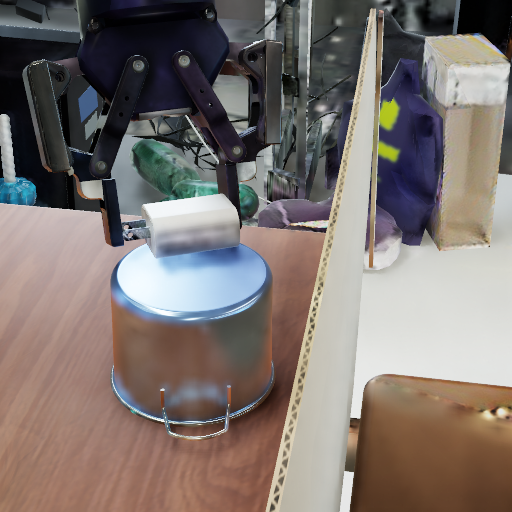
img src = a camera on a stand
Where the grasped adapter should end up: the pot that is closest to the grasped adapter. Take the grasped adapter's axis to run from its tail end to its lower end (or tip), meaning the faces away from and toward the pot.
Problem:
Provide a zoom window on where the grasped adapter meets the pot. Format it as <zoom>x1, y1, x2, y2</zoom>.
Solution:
<zoom>60, 100, 350, 390</zoom>
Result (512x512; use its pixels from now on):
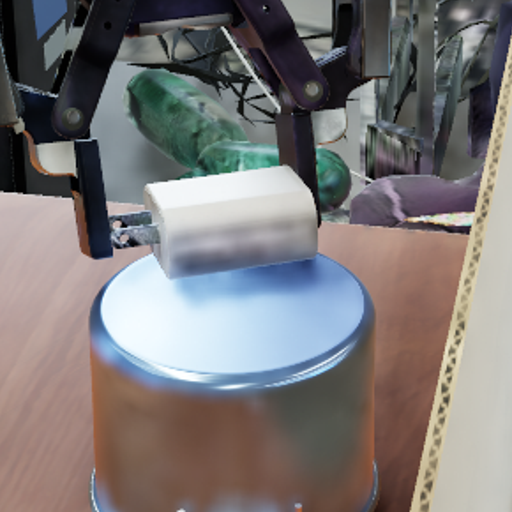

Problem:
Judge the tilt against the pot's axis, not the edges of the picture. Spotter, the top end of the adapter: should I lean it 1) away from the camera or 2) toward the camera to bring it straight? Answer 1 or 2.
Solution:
2

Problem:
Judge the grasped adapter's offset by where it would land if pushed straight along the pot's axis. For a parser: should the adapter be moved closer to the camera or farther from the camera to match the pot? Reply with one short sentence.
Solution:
It should be moved closer to the camera.

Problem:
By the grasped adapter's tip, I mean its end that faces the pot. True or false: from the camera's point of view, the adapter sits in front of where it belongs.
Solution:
False

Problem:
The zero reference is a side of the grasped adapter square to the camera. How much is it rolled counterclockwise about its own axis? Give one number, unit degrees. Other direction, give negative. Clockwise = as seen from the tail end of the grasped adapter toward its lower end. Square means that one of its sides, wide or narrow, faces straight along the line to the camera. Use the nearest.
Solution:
12
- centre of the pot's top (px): (235, 300)
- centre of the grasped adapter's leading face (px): (232, 255)
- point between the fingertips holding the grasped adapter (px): (202, 257)
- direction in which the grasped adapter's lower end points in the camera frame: [0.04, 0.92, 0.38]
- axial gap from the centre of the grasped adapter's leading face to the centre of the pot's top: 5 mm
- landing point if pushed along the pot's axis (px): (232, 270)
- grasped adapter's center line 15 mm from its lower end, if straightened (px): (231, 213)
